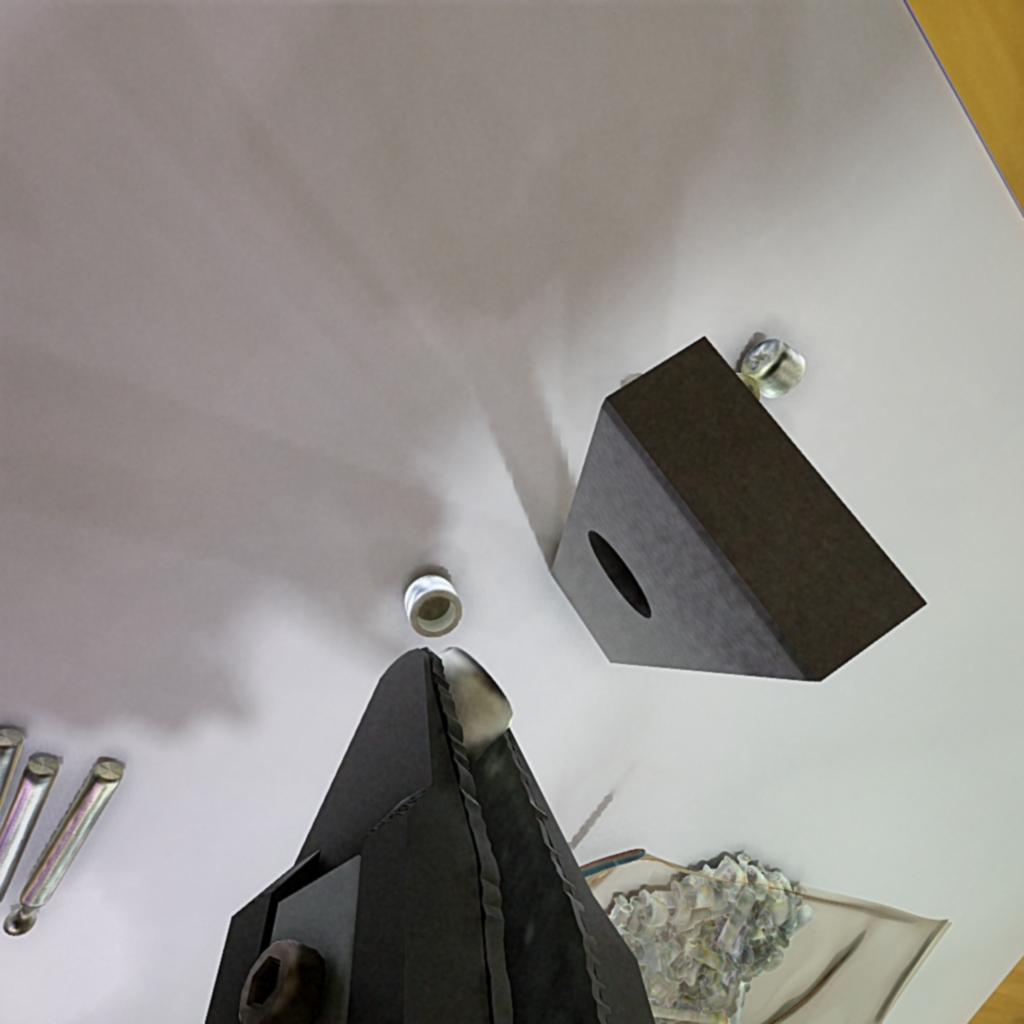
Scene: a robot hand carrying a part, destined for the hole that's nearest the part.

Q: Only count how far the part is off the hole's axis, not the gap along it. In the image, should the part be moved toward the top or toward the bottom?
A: Top
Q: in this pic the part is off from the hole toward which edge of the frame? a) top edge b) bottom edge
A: b
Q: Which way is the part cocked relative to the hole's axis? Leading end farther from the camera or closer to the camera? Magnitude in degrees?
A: Farther, 13°
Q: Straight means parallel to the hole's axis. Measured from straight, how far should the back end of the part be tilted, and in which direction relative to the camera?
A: 13°, away from the camera
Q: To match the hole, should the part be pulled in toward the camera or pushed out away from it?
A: Pushed out
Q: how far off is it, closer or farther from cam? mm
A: closer, 6.5 mm
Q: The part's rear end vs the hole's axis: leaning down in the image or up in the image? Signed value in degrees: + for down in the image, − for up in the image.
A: 9
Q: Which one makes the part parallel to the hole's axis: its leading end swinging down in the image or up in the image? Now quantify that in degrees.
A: Down, 9°
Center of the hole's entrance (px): (618, 574)
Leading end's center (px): (485, 678)
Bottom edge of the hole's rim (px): (649, 618)
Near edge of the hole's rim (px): (627, 567)
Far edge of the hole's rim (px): (610, 580)
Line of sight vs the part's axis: 81°
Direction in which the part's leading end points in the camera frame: [0.73, -0.58, 0.36]
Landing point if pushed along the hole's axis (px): (632, 579)
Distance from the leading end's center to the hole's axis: 6.7 mm
